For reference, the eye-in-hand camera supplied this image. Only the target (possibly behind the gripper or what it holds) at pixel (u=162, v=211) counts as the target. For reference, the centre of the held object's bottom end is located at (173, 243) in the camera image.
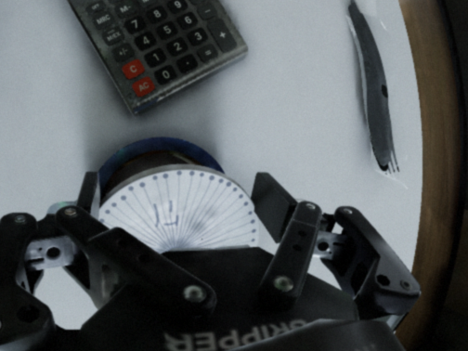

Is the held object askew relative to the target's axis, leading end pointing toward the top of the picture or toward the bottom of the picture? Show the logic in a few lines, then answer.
Leading end at (173, 243)
10 mm back along its center line: (176, 254)
If it were straight, that would be at (176, 248)
The difference has a component of 5.8 px toward the bottom of the picture
At about 1.68 px/mm, that's 5.8 / 1.68 = 3.5 mm
Its rear end leans asin(3.5 / 10) = 20° that way, so its leading end points toward the top of the picture
Answer: Up

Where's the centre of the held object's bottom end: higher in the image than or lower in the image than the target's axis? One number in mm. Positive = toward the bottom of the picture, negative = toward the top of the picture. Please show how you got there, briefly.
Leading end at (173, 243), target at (162, 211)
Gap along the axis ≈ 20.8 mm
Pushed straight on, it lands at (168, 234)
Its miss has a component of 23.3 px toward the bottom of the picture
Scale that way ≈ 1.49 px/mm
Offset = 23.3 / 1.49 = 15.6 mm
Answer: +15.6

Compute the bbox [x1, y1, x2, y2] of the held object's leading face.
[86, 163, 254, 300]

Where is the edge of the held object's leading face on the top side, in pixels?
(181, 162)

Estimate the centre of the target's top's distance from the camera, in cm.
19.5 cm

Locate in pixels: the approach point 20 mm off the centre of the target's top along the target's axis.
(166, 217)

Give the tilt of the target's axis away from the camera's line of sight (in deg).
14°
